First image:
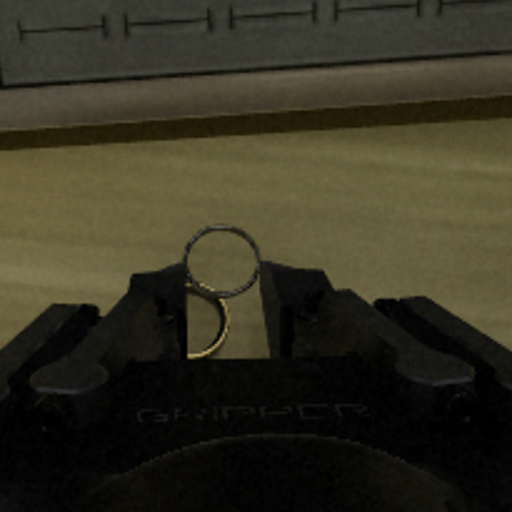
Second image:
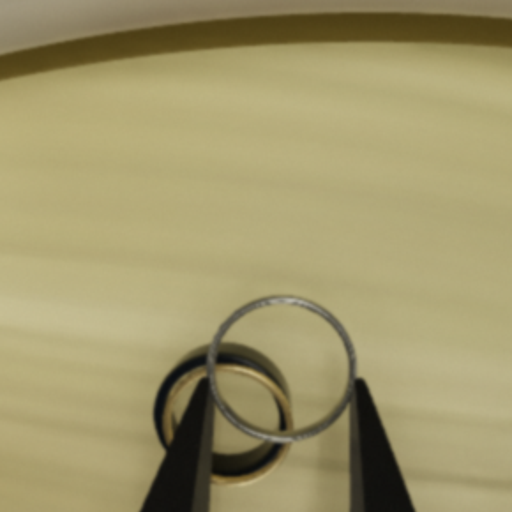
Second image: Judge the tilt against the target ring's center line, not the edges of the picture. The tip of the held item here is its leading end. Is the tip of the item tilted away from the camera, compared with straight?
Yes

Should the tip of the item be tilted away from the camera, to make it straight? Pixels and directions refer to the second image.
No

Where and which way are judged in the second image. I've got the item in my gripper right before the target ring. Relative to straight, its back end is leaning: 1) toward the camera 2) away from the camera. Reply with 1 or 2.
1

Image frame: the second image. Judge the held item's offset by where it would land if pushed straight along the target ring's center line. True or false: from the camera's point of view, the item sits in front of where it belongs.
True

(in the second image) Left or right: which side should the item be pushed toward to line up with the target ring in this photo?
left

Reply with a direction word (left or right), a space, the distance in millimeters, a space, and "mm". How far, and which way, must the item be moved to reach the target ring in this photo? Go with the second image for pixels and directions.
left 6.2 mm

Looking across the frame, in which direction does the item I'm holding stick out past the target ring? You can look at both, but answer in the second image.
To the right.
